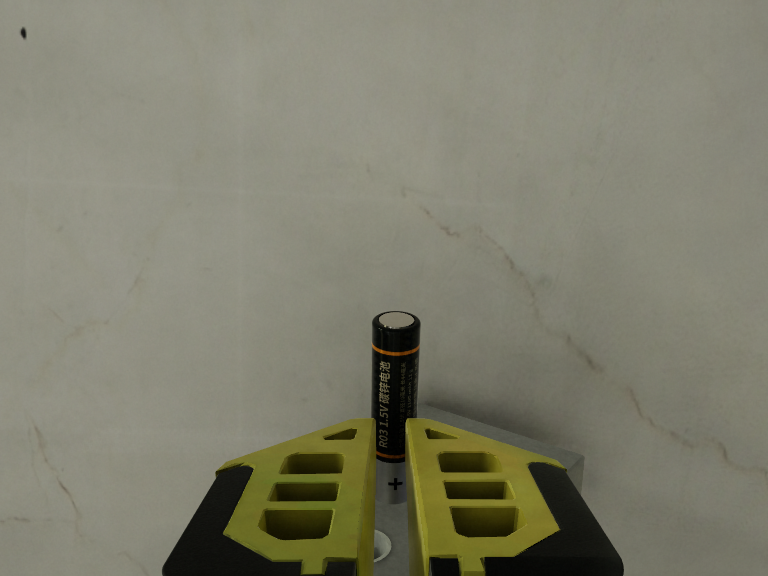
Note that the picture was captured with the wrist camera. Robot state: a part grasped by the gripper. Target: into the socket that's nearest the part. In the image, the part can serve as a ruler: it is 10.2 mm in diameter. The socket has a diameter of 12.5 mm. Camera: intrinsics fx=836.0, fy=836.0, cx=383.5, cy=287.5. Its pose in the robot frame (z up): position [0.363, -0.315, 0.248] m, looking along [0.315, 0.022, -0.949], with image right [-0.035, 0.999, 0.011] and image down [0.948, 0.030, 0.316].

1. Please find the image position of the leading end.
(392, 495)
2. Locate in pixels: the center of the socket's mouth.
(361, 545)
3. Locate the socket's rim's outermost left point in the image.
(335, 545)
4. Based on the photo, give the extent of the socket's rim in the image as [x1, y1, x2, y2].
[335, 529, 387, 561]
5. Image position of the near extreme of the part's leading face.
(392, 509)
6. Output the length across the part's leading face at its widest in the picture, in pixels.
44 px
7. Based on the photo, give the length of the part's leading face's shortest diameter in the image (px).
27 px
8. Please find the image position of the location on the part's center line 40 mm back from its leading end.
(395, 339)
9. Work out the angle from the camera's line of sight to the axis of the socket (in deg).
54 deg
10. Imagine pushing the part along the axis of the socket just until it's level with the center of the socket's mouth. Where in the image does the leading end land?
(391, 554)
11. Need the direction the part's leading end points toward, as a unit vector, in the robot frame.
[1.00, 0.02, -0.09]
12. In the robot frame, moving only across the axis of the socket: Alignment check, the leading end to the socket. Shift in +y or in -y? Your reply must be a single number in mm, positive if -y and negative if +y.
7.1
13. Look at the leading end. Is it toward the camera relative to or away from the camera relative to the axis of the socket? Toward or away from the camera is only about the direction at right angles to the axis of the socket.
toward
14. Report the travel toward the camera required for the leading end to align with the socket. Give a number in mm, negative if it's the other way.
-3.3
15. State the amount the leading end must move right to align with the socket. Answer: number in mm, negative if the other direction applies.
-7.1
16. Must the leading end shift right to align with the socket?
no
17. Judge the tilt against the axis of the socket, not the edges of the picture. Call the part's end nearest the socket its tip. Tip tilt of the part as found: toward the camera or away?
As found, the tip is tilted 5° away from the camera.
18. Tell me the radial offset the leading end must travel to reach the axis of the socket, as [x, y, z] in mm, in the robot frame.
[0.2, -7.1, -3.4]
